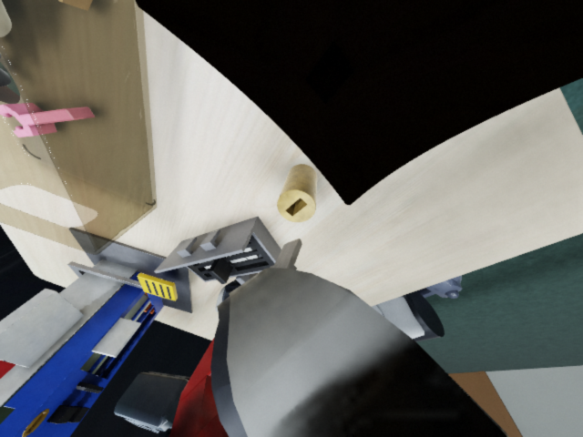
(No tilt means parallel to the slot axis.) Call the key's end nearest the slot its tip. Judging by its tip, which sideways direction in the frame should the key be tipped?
Left

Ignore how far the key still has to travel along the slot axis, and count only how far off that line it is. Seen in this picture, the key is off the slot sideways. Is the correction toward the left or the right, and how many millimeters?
Toward the left, 3 mm

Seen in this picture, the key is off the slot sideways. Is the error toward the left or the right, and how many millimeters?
Toward the right, 3 mm

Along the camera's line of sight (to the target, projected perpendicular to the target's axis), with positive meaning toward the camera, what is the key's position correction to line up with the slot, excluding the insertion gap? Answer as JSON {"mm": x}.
{"mm": 2}

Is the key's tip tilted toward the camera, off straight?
Yes.

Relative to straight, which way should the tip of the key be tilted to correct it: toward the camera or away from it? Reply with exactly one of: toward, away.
away

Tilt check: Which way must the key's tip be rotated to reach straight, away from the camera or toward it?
The tip must be rotated 2° away from the camera.

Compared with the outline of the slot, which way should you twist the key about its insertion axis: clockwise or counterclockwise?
Twist it counterclockwise.

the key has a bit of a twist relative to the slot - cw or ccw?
cw
